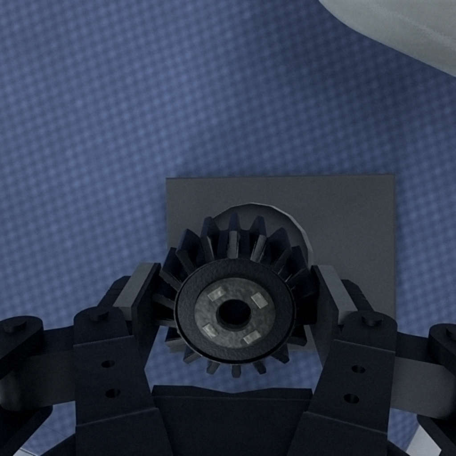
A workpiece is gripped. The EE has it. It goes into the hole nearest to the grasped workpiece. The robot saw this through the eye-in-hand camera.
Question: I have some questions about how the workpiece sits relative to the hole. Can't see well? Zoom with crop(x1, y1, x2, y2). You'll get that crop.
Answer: crop(100, 100, 370, 370)
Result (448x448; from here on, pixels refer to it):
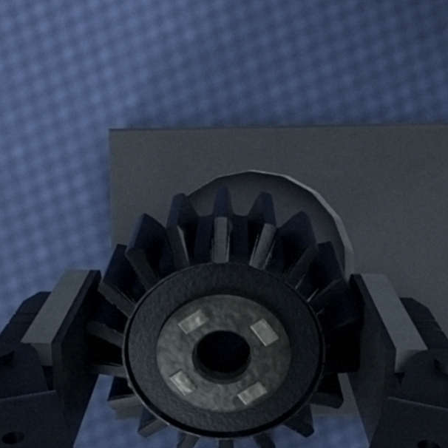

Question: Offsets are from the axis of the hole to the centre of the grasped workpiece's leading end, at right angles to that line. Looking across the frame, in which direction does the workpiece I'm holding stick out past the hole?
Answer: To the left.

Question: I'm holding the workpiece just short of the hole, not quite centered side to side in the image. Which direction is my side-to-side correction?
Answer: Rightward.

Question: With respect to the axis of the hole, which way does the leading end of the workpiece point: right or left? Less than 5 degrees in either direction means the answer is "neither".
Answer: neither

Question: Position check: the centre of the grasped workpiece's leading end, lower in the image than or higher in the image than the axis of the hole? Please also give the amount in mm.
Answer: Lower, 2.0 mm

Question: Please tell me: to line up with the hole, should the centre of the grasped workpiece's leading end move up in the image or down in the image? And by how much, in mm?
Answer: Up, 2.0 mm

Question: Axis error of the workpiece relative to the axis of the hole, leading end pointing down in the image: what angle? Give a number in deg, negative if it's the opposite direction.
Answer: -18
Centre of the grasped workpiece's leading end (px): [224, 301]
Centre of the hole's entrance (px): [253, 271]
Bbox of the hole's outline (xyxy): [153, 170, 354, 371]
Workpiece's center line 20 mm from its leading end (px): [223, 350]
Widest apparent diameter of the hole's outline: 203 px
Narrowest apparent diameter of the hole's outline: 198 px
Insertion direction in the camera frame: [0.01, -0.04, 1.00]
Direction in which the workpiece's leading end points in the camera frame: [0.03, -0.34, 0.94]

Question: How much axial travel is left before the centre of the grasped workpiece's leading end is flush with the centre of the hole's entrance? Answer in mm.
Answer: Can't tell exactly from nearly end-on: probably 27 to 47 mm. A look from the side would help.
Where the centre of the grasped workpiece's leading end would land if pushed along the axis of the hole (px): [223, 279]
